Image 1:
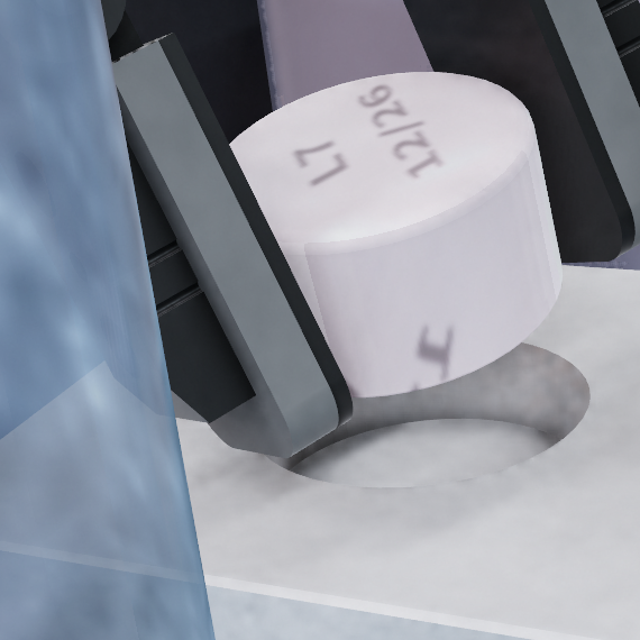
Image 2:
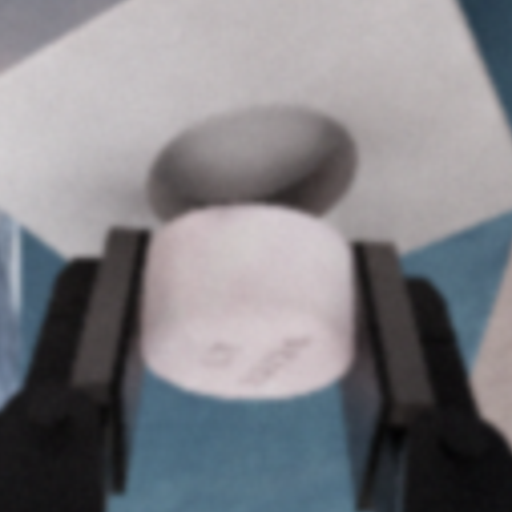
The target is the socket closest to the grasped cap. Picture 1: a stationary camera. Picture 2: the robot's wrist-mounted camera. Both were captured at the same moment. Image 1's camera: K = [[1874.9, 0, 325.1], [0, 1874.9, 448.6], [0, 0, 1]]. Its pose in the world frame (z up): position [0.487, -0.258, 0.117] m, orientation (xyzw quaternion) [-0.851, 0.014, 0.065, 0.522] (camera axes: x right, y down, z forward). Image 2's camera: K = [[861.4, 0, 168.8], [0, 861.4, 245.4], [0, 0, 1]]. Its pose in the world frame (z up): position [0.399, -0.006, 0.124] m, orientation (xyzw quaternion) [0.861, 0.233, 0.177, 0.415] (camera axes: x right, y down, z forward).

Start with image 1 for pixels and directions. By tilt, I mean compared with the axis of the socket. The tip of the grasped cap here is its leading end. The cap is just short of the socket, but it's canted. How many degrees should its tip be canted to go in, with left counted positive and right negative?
+6°
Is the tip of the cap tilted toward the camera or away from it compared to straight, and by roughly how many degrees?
Away from the camera, 10°
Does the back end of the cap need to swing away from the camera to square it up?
Yes
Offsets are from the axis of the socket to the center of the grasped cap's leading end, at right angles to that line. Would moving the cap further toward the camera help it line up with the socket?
No
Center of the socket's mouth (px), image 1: [419, 405]
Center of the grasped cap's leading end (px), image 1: [400, 300]
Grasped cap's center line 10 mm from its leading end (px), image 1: [379, 214]
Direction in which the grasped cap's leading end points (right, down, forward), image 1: [0.23, 0.78, 0.58]
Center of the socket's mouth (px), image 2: [251, 181]
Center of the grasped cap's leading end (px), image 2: [248, 260]
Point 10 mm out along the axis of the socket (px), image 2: [262, 228]
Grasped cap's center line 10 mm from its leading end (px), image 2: [247, 316]
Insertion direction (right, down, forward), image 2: [-0.11, -0.80, 0.59]
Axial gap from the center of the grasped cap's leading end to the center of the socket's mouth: 14 mm
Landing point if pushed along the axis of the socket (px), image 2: [235, 195]
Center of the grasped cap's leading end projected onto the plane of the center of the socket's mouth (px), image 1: [415, 423]
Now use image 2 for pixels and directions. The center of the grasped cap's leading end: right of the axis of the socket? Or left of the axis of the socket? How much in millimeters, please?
3 mm left
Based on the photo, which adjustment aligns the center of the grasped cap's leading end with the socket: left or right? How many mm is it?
3 mm right
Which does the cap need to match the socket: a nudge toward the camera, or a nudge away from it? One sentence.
It needs a nudge toward the camera.
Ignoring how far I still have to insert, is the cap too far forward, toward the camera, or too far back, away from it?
It's too far back.
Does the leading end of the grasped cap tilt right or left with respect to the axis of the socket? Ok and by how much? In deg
11° right
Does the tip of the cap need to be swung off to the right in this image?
No.
